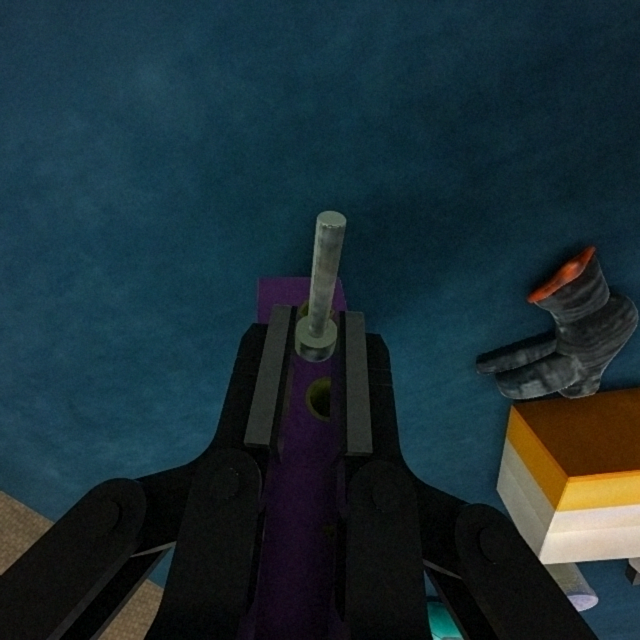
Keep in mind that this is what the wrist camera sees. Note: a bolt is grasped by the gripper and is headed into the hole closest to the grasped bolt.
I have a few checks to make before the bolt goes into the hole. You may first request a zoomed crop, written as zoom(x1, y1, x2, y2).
zoom(210, 240, 460, 490)
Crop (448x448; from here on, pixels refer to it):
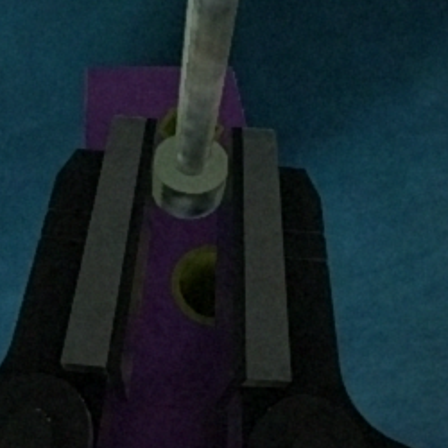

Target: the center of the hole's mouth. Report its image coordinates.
[213, 283]

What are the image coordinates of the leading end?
[187, 189]

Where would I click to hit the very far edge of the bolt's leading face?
[194, 162]

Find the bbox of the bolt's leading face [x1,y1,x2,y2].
[151, 161, 222, 220]

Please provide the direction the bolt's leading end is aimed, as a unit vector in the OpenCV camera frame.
[-0.09, 0.64, 0.76]

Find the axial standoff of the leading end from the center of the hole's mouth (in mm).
30.1 mm

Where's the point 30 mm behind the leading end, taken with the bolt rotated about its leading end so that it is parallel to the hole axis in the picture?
[207, 49]

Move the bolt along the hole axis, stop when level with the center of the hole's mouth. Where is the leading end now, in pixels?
[175, 271]

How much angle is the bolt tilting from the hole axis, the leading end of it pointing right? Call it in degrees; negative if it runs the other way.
0

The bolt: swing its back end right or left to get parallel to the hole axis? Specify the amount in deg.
0°

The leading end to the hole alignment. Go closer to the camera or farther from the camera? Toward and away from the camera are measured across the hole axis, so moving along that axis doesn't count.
closer
